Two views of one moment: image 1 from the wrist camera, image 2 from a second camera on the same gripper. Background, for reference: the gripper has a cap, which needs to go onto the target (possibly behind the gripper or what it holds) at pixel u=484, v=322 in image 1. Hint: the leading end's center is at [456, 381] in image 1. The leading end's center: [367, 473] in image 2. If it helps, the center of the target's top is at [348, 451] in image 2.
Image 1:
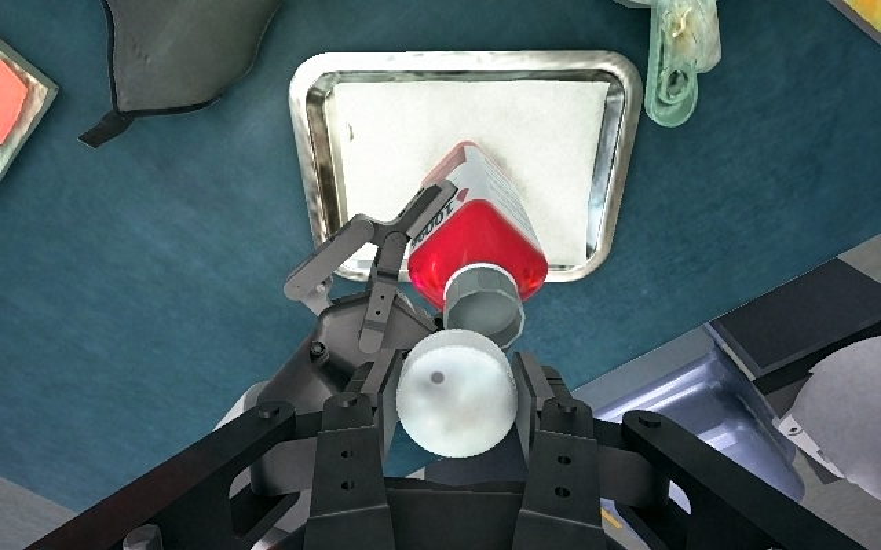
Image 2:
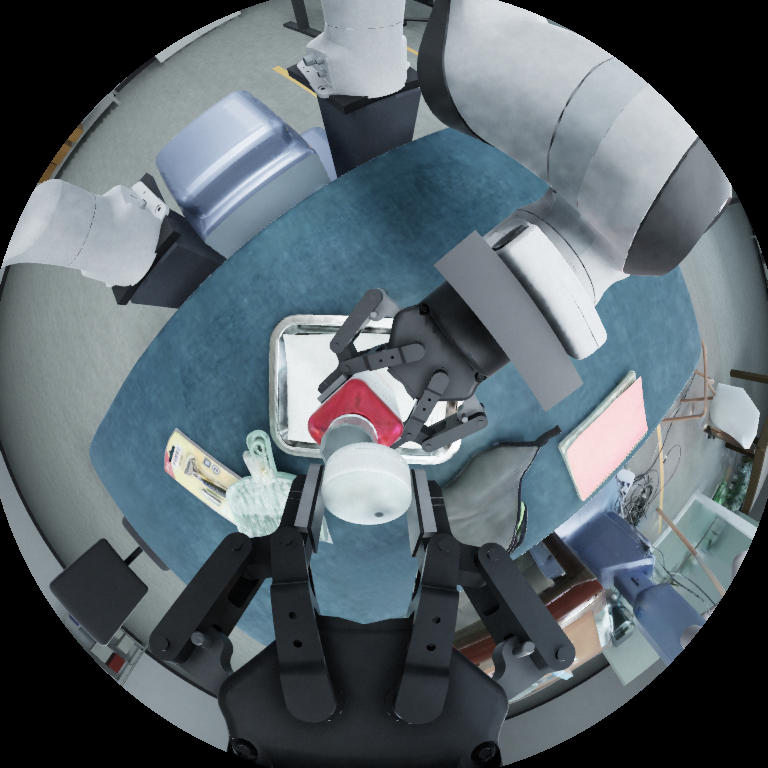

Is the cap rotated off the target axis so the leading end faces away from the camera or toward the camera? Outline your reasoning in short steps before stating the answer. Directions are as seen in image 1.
If it were straight, the cap would be seen about 45° from end-on
It's seen about 25° from end-on
Its rear end leans 45 - 25 = 20° toward the camera, so its leading end points away from the camera
Answer: Away
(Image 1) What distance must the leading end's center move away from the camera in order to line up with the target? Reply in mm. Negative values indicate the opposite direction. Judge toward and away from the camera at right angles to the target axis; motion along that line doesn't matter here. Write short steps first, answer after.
Image 1: leading end at [456, 381], target at [484, 322]
Image 2: leading end at [367, 473], target at [348, 451]
Let g be the gap along the axis, d the offset away from image 1's camera, and s the offset to the right in image 1
s ≈ -12.5 mm
In image 1 it looks 20.4 mm out along the axis: 0.61 g + 0.79 d + 0.04 s = 20.4
In image 2 it looks 8.3 mm out along the axis: 0.4 g - 0.88 d + 0.25 s = 8.3
Solving: g = 32.2 mm, d = 1.6 mm
Answer: -1.6
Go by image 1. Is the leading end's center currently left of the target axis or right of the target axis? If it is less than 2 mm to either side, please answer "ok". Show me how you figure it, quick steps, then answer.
Leading end at [456, 381], target at [484, 322]
Gap along the axis ≈ 32.4 mm
Pushed straight on, it lands at [455, 326]
Its miss has a component of 29.0 px left
Scale that way ≈ 2.32 px/mm
Offset = 29.0 / 2.32 = 12.5 mm
Answer: Left
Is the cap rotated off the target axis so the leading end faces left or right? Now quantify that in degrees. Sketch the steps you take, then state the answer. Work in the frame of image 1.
Leading end at [456, 381]
10 mm back along its center line: [456, 393]
If it were straight, that would be at [456, 401]
The difference has a component of 0.5 px right
At about 2.87 px/mm, that's 0.5 / 2.87 = 0.2 mm
Its rear end leans asin(0.2 / 10) = 1° that way, so its leading end points left
Answer: Left, 1 degree
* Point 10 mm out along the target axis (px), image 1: [485, 337]
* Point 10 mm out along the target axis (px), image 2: [346, 457]
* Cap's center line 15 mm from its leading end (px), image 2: [366, 497]
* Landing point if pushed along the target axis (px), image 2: [369, 448]
